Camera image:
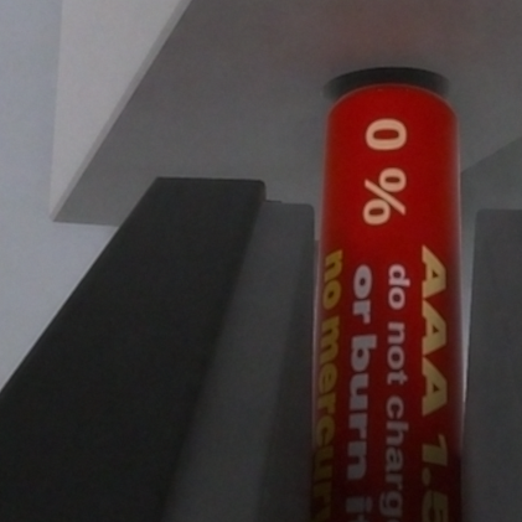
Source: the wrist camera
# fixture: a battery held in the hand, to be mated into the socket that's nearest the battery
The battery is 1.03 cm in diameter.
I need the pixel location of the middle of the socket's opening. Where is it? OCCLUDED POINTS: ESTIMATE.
(386, 92)
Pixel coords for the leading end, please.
(392, 113)
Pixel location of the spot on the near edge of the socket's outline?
(384, 66)
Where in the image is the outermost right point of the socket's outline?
(453, 89)
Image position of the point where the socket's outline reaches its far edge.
(387, 115)
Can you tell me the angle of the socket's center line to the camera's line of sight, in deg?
69
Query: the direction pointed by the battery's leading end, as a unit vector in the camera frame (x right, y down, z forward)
[0.03, -0.85, 0.53]
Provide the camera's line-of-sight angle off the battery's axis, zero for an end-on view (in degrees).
57
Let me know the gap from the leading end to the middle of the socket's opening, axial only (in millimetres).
2.9
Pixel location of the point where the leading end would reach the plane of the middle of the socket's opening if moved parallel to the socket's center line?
(390, 78)
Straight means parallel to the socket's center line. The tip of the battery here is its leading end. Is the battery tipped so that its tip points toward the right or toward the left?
Its tip points toward the right.
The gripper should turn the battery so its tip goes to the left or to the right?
So the tip goes to the left.
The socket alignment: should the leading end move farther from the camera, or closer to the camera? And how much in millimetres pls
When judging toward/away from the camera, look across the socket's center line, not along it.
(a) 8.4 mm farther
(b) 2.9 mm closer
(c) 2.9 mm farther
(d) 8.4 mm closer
c
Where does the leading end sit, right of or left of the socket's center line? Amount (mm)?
0.4 mm right
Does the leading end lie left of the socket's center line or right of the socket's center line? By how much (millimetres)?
0.4 mm right
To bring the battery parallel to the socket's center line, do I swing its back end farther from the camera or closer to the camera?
Farther
